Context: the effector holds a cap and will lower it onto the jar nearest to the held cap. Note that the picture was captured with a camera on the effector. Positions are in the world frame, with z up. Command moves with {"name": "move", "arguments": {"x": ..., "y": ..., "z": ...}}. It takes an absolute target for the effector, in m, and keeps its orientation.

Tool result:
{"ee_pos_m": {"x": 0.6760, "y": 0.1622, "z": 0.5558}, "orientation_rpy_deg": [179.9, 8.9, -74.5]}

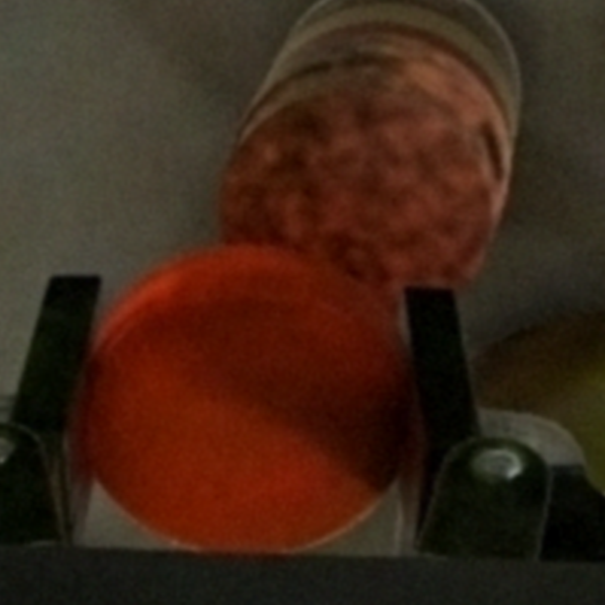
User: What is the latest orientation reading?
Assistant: [179.9, 8.9, -74.5]
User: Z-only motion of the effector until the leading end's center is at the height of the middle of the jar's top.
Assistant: {"name": "move", "arguments": {"x": 0.6760, "y": 0.1622, "z": 0.5253}}
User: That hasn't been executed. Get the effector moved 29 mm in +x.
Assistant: {"name": "move", "arguments": {"x": 0.7050, "y": 0.1622, "z": 0.5558}}
